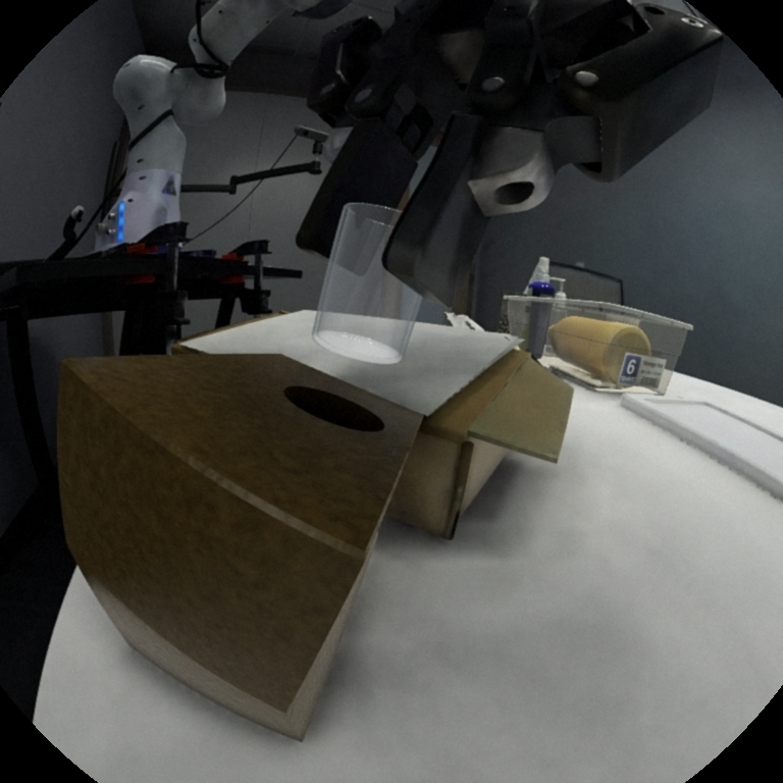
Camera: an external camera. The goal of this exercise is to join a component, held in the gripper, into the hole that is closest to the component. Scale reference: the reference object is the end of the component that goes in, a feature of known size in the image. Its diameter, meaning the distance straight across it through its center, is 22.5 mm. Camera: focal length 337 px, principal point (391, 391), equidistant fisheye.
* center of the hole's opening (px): (334, 407)
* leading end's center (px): (356, 348)
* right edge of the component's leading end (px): (402, 361)
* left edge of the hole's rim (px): (285, 388)
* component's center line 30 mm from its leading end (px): (392, 223)
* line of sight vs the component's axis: 77.4°
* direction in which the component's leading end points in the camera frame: [-0.28, 0.91, 0.31]

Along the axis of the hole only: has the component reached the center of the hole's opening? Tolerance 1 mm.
no

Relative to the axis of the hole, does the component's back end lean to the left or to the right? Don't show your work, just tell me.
left

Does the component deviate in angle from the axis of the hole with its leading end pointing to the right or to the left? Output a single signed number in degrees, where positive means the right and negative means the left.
+6.1

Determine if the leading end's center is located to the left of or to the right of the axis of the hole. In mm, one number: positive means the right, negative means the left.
0

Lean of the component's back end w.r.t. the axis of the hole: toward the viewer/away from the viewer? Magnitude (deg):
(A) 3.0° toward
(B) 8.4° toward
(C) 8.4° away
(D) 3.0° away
B

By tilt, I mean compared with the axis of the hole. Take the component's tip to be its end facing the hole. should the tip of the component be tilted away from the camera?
no
